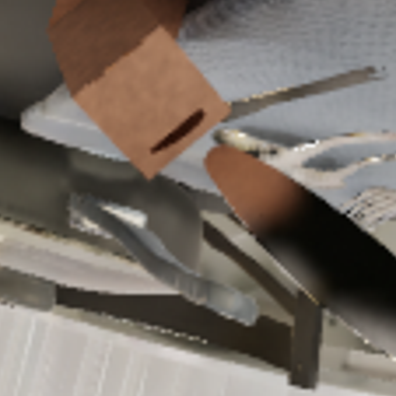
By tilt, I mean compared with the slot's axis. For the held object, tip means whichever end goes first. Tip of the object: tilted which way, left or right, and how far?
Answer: 6° to the left
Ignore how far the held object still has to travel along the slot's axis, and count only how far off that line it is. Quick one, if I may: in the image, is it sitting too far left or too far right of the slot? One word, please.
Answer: right
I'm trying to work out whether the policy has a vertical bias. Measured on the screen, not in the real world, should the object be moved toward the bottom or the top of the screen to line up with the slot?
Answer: Top
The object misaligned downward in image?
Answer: Yes
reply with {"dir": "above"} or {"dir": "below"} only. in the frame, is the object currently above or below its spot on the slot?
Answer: {"dir": "below"}
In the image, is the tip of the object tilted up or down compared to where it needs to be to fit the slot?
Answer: down
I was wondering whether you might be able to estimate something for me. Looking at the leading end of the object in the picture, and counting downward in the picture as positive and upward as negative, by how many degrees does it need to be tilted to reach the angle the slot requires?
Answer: -4°
